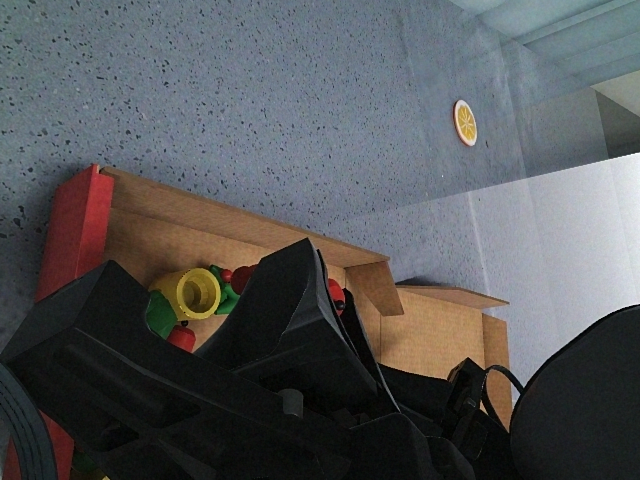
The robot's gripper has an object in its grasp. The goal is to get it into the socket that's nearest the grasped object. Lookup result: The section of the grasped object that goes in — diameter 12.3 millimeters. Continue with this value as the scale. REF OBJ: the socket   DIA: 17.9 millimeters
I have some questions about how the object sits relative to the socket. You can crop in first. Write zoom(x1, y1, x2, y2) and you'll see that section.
zoom(150, 200, 290, 340)
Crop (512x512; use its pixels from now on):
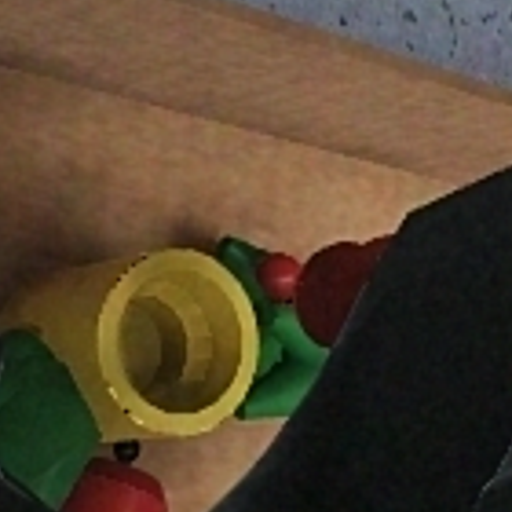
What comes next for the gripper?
Tilt the object's back end 14° up in the image and 5° away from the camera, pivoting on its leading end. Shift the object 3 mm down in the image and 3 mm away from the camera. Then slide it straight in.
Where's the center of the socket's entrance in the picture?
(182, 341)
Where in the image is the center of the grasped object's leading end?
(333, 293)
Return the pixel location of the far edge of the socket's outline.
(242, 331)
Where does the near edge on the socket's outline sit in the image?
(118, 350)
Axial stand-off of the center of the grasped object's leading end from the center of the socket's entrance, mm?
36 mm
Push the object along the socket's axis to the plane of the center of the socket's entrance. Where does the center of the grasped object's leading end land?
(157, 320)
